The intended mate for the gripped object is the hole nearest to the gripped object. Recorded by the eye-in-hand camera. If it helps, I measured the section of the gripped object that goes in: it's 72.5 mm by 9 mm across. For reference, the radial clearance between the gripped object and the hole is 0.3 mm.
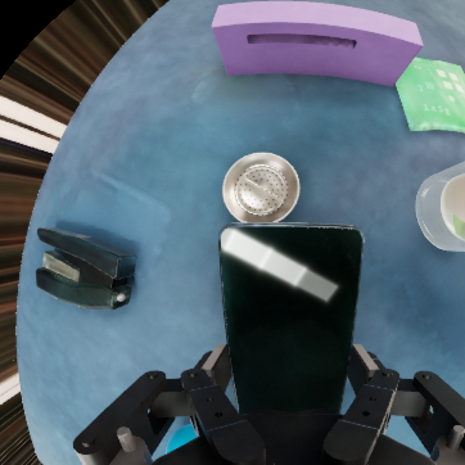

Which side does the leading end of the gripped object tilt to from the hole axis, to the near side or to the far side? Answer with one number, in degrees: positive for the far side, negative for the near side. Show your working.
If it were straight, the gripped object would be seen about 84° from end-on
It's seen about 94° from end-on
Its tail end leans 94 - 84 = 10° to the far side, so its leading end points to the near side
Answer: -10

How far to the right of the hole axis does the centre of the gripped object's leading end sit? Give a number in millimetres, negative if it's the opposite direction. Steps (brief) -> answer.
Leading end at (291, 222), hole at (302, 38)
Gap along the axis ≈ 133.4 mm
Pushed straight in, it lands at (296, 31)
Its miss has a component of 5.7 px left
Scale that way ≈ 1.54 px/mm
Offset = 5.7 / 1.54 = 3.7 mm
Answer: -3.7

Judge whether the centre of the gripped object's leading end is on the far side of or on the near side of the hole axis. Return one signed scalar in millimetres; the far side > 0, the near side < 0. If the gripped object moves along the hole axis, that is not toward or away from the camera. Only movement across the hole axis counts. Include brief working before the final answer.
Leading end at (291, 222), hole at (302, 38)
Gap along the axis ≈ 133.4 mm
Pushed straight in, it lands at (296, 31)
Its miss has a component of 7.8 px to the near side
Scale that way ≈ 0.98 px/mm
Offset = 7.8 / 0.98 = 8.0 mm
Answer: -8.0
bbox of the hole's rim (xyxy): [246, 34, 357, 49]
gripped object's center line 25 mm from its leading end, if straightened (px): (290, 273)
